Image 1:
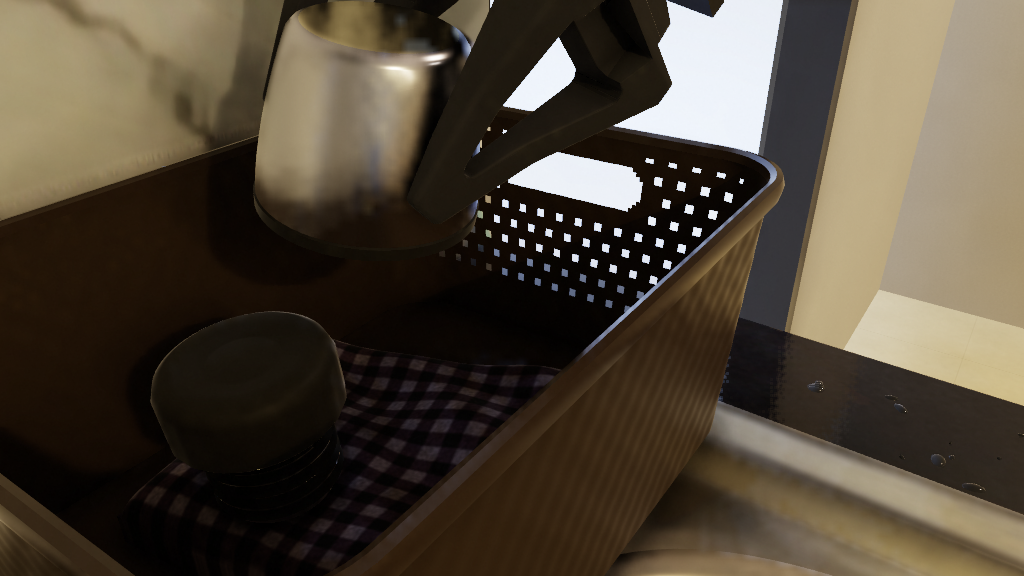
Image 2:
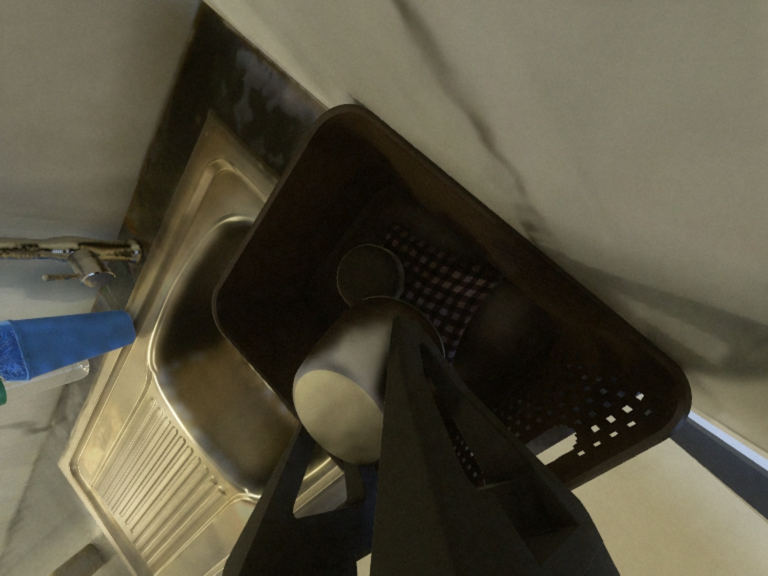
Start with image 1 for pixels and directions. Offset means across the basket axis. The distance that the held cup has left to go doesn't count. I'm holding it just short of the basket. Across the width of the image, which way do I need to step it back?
To the left.

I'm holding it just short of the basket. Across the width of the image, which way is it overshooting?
To the right.

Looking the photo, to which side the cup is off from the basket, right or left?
Right

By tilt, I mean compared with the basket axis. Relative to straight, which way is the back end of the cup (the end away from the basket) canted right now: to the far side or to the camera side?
Camera side

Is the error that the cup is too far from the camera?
Yes

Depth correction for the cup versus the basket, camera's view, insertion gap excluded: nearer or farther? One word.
nearer

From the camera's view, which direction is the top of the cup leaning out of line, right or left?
Right

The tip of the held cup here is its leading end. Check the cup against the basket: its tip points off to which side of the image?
Left

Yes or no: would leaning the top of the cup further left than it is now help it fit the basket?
yes
